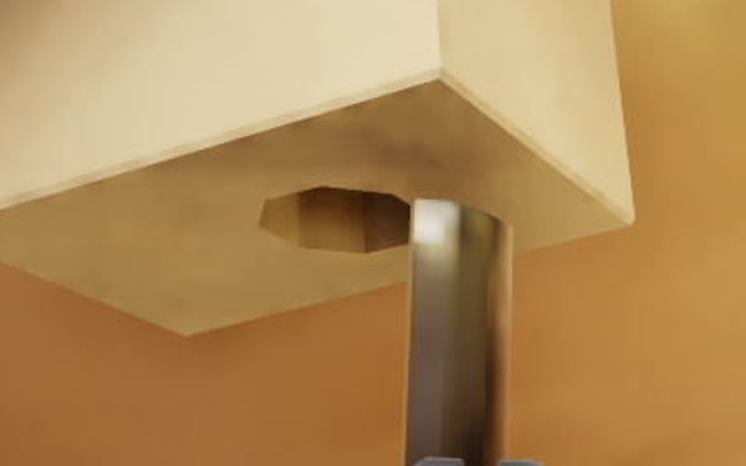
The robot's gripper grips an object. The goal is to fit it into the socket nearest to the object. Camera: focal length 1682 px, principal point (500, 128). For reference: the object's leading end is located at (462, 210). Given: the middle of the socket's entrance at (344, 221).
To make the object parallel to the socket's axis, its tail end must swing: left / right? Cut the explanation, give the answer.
right

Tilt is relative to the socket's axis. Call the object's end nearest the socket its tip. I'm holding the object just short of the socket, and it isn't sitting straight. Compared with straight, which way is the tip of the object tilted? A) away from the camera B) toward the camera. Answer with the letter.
B

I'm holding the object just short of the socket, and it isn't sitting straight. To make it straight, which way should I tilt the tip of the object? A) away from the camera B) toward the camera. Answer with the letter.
A

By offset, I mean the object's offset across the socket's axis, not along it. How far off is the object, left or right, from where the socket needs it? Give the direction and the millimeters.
9 mm right

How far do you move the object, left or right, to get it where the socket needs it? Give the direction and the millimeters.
9 mm left

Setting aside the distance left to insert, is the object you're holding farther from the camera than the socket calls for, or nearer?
Nearer
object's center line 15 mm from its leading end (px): (456, 415)
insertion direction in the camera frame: [-0.07, -0.90, 0.42]
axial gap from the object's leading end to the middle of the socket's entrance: 0.004 m
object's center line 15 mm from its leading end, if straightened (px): (476, 410)
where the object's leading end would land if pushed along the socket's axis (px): (458, 158)
